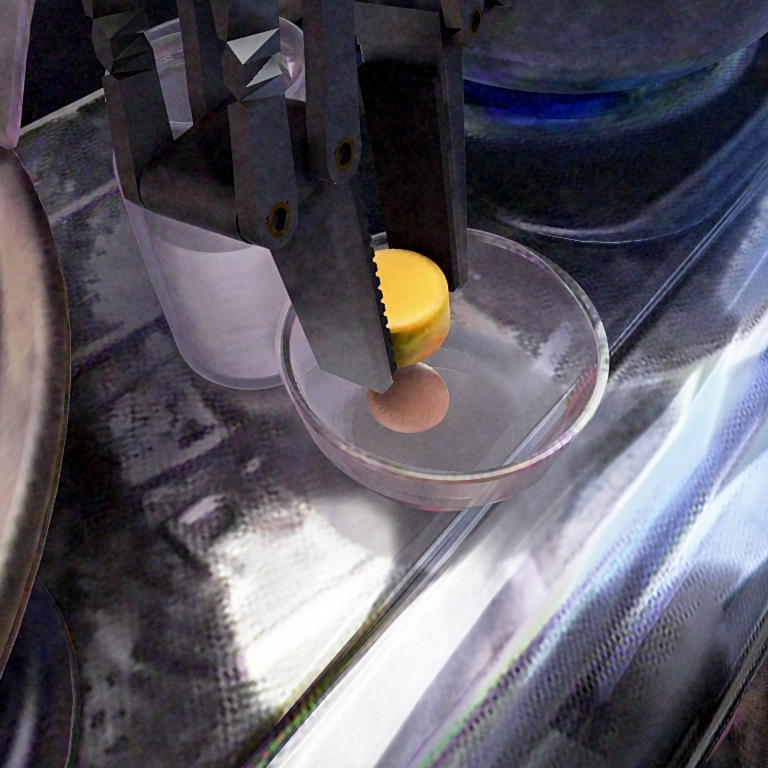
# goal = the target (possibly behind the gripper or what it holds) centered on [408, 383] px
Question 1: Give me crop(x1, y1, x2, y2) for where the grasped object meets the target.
crop(310, 240, 500, 430)
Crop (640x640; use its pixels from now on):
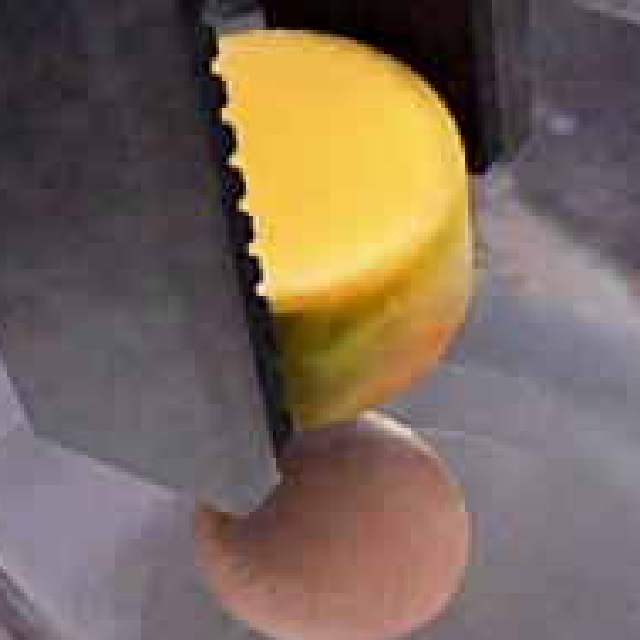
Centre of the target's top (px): (330, 484)
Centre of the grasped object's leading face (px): (280, 285)
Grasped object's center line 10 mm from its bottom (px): (272, 199)
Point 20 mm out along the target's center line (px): (335, 340)
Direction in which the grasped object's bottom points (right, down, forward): [0.07, 0.62, 0.78]
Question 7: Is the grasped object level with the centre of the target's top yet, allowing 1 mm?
No
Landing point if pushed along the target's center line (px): (279, 452)
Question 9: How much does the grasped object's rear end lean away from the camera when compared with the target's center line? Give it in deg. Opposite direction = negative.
2
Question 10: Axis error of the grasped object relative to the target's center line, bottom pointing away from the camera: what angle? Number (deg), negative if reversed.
-2
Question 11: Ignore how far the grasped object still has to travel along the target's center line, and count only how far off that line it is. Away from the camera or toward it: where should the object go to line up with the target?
Toward it
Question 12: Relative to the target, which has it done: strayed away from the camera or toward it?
away
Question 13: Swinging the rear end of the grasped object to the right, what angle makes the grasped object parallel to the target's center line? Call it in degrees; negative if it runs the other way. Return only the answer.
4
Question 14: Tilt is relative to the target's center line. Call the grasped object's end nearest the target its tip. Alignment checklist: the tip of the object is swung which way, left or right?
right
